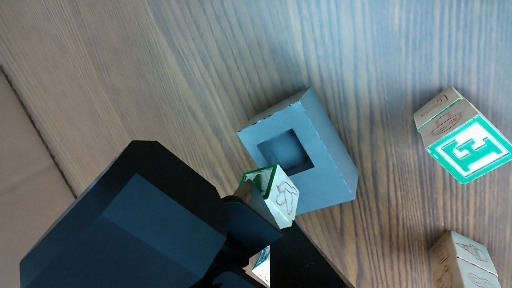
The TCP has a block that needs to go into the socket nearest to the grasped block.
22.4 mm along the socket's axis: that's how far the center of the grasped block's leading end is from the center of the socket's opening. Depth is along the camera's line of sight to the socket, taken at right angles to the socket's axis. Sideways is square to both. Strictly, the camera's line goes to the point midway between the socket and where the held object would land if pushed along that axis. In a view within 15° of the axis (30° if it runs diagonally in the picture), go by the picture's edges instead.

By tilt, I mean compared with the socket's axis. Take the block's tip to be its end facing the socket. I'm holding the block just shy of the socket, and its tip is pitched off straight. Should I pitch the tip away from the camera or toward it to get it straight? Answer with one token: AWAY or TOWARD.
AWAY
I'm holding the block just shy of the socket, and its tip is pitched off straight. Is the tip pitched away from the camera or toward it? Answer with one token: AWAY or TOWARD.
TOWARD
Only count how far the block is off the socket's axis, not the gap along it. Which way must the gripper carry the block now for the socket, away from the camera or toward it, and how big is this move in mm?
Toward the camera, 10.4 mm.
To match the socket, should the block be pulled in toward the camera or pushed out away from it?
Pulled in
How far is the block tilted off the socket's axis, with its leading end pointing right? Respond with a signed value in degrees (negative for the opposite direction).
-12
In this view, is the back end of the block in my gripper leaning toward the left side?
No
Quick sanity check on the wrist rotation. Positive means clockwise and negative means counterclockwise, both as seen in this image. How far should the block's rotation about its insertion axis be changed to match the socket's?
-4°
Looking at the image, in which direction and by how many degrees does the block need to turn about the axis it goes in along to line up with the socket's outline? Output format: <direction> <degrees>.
counterclockwise 4
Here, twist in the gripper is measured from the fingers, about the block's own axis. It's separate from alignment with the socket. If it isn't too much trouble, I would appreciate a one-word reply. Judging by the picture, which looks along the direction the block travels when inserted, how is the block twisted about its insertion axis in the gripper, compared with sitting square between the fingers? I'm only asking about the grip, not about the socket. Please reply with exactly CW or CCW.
CW
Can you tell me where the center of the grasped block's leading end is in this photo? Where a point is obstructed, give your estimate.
(271, 181)
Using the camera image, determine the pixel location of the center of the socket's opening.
(284, 155)
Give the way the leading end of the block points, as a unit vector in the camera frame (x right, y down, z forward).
[0.25, -0.66, 0.71]
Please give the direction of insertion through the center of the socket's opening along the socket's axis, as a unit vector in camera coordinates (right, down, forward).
[0.36, -0.42, 0.83]
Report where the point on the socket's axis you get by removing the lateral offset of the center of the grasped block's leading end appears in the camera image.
(275, 170)
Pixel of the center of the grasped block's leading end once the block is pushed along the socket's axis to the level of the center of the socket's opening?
(280, 166)
